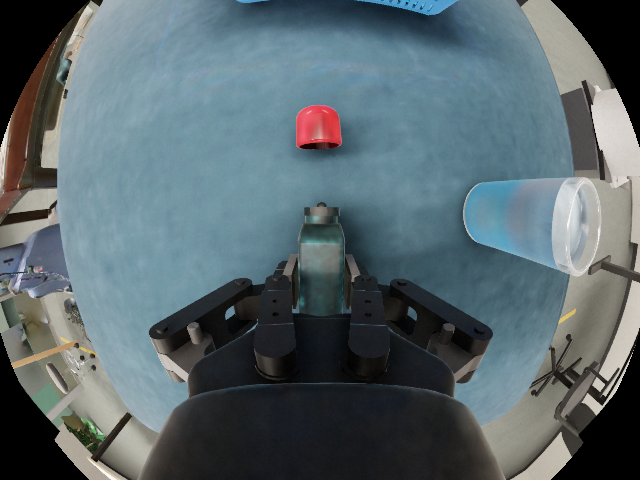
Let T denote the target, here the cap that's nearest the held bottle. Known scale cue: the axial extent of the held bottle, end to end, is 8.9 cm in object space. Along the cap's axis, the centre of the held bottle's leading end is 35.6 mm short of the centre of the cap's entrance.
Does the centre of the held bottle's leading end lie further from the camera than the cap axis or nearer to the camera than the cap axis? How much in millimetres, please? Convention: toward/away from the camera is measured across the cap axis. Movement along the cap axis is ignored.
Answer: Unclear from this view: somewhere between 1.0 mm further and 16.0 mm further. I'd look again from closer, or from another side.

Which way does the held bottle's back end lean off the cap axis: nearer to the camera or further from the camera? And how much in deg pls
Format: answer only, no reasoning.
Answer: Nearer, 7 deg

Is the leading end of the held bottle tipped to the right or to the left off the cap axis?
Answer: Right

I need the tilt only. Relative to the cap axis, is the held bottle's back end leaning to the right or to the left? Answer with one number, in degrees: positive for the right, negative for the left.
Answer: -3

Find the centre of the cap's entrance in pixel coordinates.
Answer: (319, 146)

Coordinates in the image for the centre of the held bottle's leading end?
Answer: (321, 201)

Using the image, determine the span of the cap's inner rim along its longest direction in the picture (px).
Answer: 39 px

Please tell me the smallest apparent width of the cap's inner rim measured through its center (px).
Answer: 7 px

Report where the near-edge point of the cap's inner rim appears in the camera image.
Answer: (318, 142)

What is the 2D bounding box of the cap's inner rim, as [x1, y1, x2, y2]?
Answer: [299, 142, 338, 149]

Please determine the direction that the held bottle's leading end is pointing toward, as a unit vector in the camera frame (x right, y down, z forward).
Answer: [0.01, -0.99, -0.11]

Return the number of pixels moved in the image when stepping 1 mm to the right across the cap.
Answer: 1.6

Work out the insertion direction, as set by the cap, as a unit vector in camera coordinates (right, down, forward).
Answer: [-0.05, -0.97, -0.23]

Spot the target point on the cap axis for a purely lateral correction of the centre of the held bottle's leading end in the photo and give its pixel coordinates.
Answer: (321, 201)
